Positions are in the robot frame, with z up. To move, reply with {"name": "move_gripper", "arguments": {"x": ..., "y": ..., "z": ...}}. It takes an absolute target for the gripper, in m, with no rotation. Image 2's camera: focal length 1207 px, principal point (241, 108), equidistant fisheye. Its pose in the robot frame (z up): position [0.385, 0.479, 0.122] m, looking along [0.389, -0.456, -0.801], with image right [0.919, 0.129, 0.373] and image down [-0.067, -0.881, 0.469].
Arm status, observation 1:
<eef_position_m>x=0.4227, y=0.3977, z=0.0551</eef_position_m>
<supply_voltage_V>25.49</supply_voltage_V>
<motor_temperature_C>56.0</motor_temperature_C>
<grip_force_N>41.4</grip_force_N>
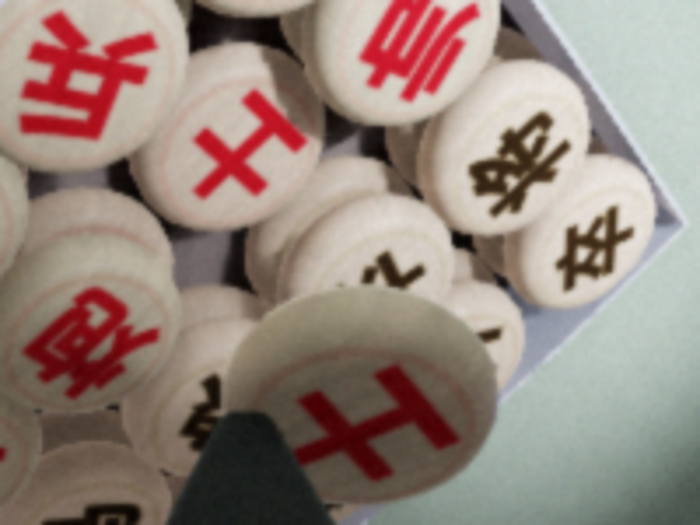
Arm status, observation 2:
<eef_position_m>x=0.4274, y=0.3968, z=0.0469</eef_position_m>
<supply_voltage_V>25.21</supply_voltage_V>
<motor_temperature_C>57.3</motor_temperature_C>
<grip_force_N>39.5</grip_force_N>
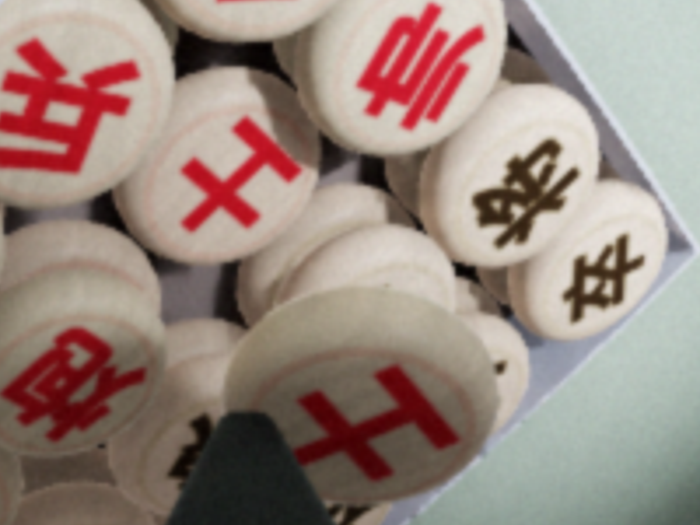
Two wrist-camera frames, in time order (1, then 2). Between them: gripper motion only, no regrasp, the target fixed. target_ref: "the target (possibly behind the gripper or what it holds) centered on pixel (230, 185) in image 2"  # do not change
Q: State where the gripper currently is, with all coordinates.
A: x=0.4274, y=0.3968, z=0.0469
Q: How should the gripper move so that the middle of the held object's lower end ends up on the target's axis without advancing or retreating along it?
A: {"name": "move_gripper", "arguments": {"x": 0.4274, "y": 0.3971, "z": 0.0469}}
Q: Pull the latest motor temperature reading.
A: 57.3 C
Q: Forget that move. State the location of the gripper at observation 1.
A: x=0.4227, y=0.3977, z=0.0551
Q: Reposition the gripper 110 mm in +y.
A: {"name": "move_gripper", "arguments": {"x": 0.4274, "y": 0.5068, "z": 0.0469}}
